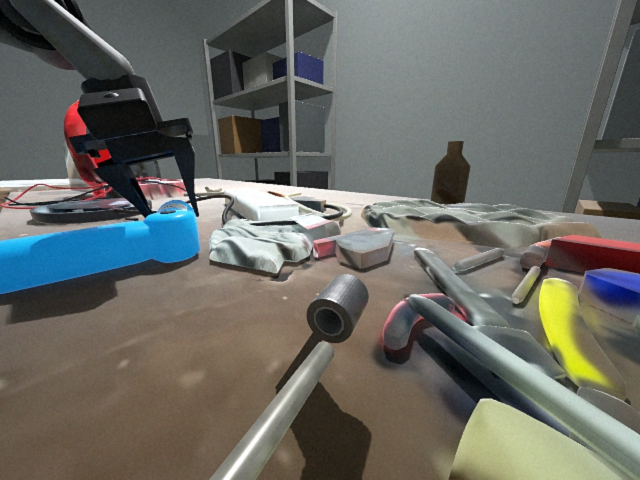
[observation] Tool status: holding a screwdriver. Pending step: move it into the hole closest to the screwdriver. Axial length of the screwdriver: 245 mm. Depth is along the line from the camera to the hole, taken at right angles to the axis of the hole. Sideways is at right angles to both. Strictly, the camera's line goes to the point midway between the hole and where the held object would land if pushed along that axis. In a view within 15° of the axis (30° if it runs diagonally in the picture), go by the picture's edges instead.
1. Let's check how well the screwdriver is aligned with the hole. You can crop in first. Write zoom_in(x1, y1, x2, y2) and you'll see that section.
zoom_in(260, 260, 440, 440)
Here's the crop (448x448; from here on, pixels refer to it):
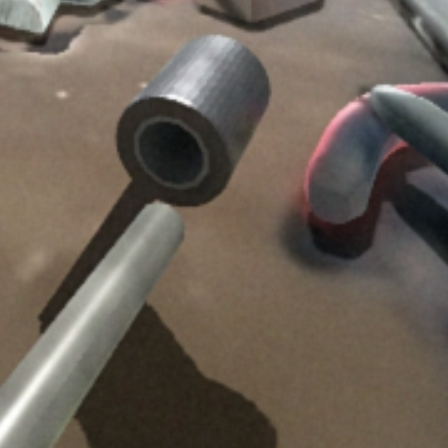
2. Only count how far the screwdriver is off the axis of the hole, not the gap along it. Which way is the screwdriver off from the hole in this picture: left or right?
right
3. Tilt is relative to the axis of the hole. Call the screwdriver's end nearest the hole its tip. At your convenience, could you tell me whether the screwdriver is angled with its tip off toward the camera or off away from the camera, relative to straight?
Away
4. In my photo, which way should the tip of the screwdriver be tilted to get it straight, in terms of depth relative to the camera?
Toward the camera
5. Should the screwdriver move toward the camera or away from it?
away
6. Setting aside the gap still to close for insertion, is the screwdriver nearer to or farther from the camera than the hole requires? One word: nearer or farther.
nearer
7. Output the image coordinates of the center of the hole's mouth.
(170, 153)
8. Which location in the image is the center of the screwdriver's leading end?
(162, 226)
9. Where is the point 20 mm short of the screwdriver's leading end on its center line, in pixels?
(58, 370)
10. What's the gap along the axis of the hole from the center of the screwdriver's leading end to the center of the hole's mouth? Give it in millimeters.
14 mm
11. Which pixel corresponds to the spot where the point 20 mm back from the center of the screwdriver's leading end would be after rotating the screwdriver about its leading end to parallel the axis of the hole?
(58, 396)
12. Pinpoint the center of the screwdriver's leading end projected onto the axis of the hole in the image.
(120, 223)
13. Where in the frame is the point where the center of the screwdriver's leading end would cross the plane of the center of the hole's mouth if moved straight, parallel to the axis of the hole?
(206, 152)
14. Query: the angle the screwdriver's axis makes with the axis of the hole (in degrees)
7°
